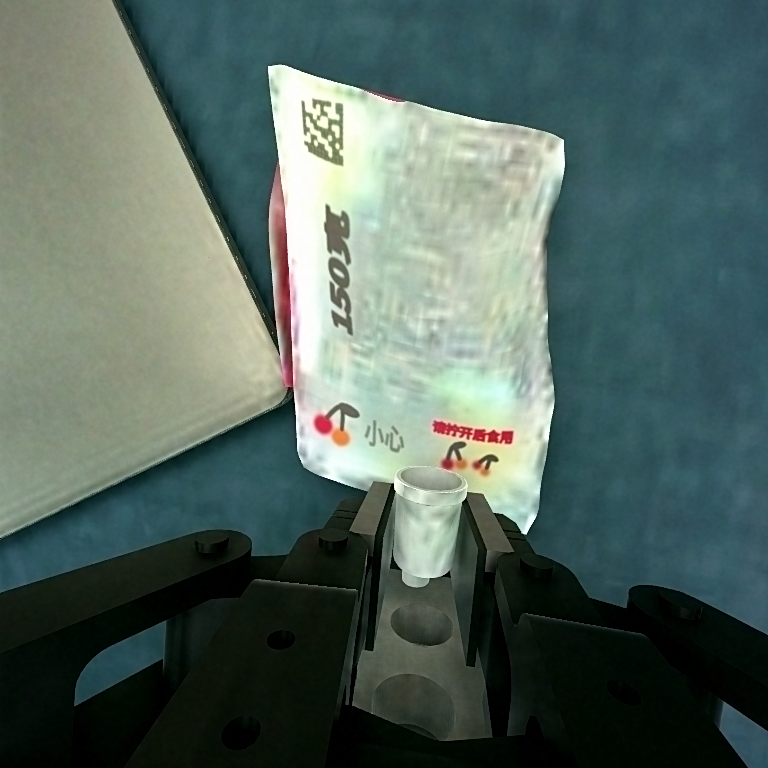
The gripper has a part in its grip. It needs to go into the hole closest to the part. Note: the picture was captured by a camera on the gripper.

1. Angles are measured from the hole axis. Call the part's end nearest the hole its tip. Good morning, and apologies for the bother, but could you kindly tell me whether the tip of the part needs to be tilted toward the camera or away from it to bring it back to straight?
Toward
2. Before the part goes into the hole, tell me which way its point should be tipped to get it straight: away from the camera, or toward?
Toward
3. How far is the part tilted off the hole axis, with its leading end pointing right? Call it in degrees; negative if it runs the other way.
-1.2
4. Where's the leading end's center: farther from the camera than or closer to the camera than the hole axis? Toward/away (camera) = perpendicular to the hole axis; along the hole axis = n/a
Farther
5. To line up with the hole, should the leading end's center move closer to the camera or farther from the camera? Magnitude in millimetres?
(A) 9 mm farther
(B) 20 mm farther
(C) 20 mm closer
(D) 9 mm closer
D
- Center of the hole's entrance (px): [413, 706]
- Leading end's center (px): [422, 562]
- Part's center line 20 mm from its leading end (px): [430, 485]
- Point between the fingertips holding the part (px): [423, 532]
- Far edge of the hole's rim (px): [415, 674]
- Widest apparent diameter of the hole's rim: 87 px
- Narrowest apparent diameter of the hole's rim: 71 px
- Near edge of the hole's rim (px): [410, 746]
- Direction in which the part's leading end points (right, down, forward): [-0.08, 0.99, 0.13]
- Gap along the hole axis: 29 mm
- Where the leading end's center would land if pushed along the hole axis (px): [413, 675]
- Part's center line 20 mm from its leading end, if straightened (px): [428, 482]
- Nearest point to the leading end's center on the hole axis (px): [423, 582]
